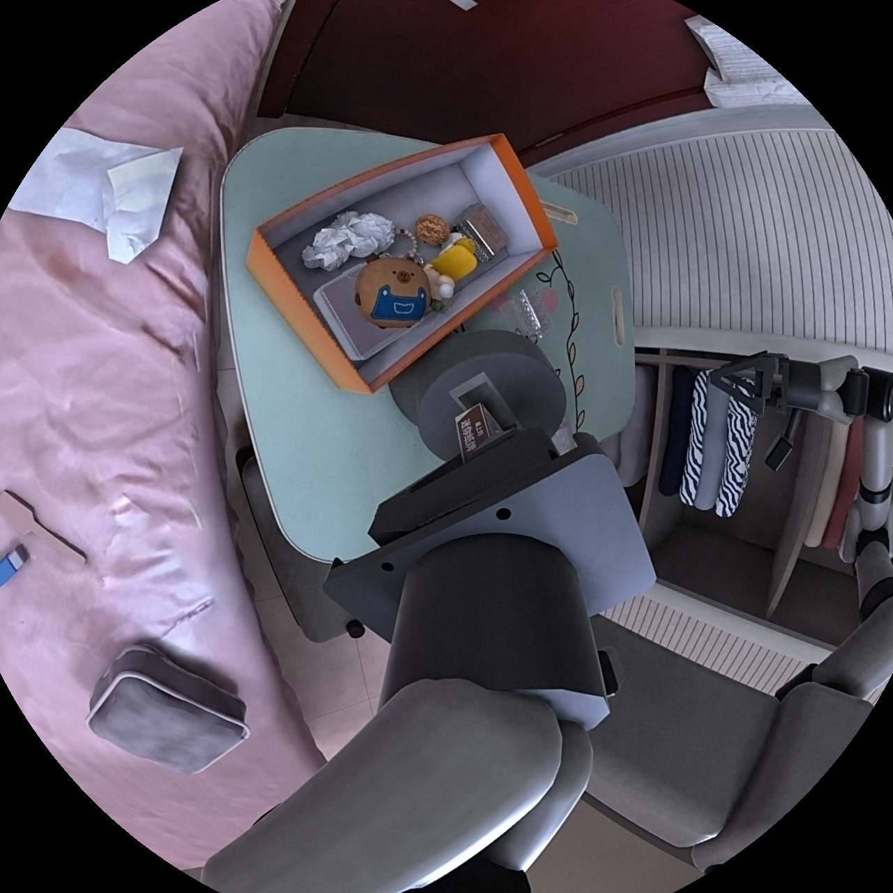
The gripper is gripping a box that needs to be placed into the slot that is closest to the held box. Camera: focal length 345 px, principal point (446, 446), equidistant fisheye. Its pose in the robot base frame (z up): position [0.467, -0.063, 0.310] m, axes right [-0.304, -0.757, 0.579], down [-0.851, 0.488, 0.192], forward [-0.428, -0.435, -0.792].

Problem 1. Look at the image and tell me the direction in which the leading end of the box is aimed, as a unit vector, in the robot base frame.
[0.30, -0.58, -0.76]

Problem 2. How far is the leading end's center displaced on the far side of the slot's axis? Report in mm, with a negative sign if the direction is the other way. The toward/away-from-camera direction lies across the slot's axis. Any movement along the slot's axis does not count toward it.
-4.5

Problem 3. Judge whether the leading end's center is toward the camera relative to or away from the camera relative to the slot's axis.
toward

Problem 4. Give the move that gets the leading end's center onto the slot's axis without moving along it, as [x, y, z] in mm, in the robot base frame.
[-4.2, -5.1, 2.1]

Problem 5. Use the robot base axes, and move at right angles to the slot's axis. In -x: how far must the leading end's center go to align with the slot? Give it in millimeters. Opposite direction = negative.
4.2

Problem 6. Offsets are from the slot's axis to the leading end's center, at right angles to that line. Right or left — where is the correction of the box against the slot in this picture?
Right

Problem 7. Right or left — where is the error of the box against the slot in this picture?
Left

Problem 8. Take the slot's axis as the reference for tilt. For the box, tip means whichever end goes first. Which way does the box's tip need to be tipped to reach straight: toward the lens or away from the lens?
Toward the lens, by 2°.

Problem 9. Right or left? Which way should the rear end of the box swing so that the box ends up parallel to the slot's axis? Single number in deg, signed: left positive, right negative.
1

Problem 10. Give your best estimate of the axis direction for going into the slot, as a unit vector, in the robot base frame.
[0.33, -0.58, -0.74]

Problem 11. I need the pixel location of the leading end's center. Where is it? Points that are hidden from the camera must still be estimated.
(491, 439)

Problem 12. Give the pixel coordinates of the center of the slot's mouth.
(494, 419)

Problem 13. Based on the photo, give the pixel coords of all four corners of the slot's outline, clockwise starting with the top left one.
(457, 397), (486, 381), (525, 438), (501, 450)

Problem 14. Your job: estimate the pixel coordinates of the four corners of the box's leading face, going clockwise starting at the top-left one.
(454, 417), (480, 401), (523, 458), (500, 470)

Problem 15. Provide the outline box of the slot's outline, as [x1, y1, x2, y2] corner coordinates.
[457, 381, 525, 450]

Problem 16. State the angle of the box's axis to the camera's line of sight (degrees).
44

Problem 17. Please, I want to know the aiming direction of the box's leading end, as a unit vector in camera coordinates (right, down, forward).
[-0.10, -0.68, 0.72]

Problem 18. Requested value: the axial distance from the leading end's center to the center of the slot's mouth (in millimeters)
22.9

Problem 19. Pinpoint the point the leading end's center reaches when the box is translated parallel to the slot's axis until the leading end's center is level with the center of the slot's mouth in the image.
(485, 416)
